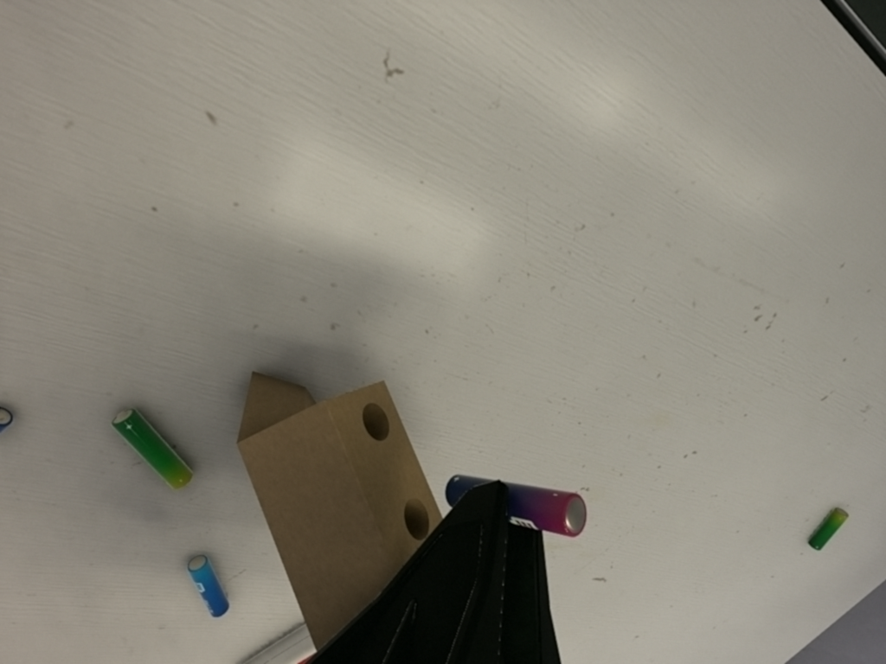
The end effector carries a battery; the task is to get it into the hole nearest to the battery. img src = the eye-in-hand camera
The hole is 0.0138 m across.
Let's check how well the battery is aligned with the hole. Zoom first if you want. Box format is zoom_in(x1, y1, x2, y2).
zoom_in(320, 350, 560, 590)
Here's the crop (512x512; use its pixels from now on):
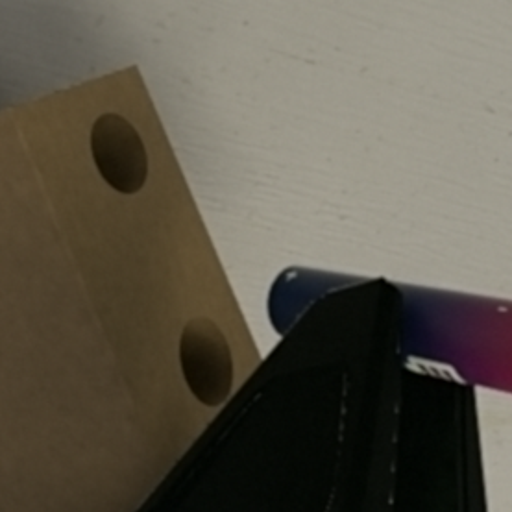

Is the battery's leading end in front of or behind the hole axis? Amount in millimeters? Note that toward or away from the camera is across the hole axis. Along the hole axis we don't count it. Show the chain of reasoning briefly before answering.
Leading end at (285, 300), hole at (207, 360)
Gap along the axis ≈ 20.8 mm
Pushed straight in, it lands at (176, 334)
Its miss has a component of 23.6 px toward the viewer
Scale that way ≈ 3.87 px/mm
Offset = 23.6 / 3.87 = 6.1 mm
=> in front, 6.1 mm

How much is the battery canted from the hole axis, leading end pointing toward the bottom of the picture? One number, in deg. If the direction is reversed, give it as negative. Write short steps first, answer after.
Leading end at (285, 300)
30 mm back along its center line: (446, 332)
If it were straight, that would be at (468, 241)
The difference has a component of 78.9 px toward the bottom of the picture
At about 8.31 px/mm, that's 78.9 / 8.31 = 9.5 mm
Its rear end leans asin(9.5 / 30) = 18° that way, so its leading end points toward the top of the picture
=> -18

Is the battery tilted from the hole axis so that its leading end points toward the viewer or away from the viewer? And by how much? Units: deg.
away, 20°
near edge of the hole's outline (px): (181, 368)
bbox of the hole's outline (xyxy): [179, 315, 233, 406]
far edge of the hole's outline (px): (230, 352)
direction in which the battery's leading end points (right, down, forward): [-0.64, 0.13, 0.75]
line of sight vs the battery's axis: 42°
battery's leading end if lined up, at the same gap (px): (315, 327)
